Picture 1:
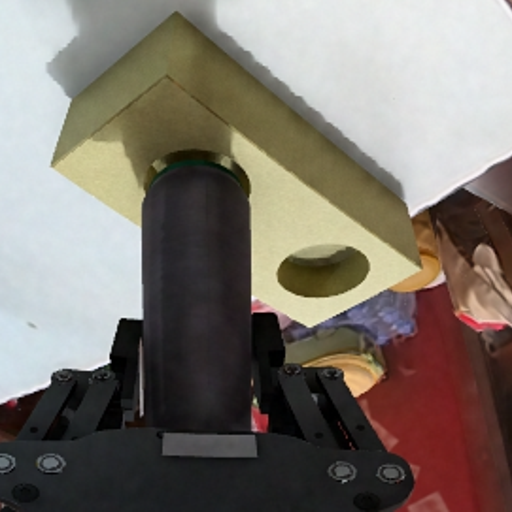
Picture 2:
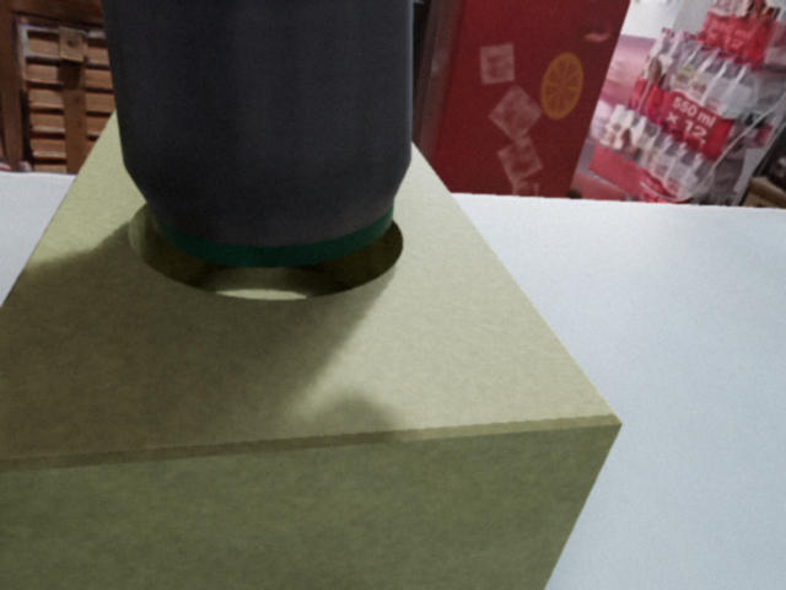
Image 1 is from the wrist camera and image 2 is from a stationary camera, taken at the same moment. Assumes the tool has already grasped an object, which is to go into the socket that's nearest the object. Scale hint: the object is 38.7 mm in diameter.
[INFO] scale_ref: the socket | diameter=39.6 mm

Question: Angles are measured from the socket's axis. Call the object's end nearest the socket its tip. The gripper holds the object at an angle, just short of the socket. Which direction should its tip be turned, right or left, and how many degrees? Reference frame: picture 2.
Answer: Left, 5 degrees
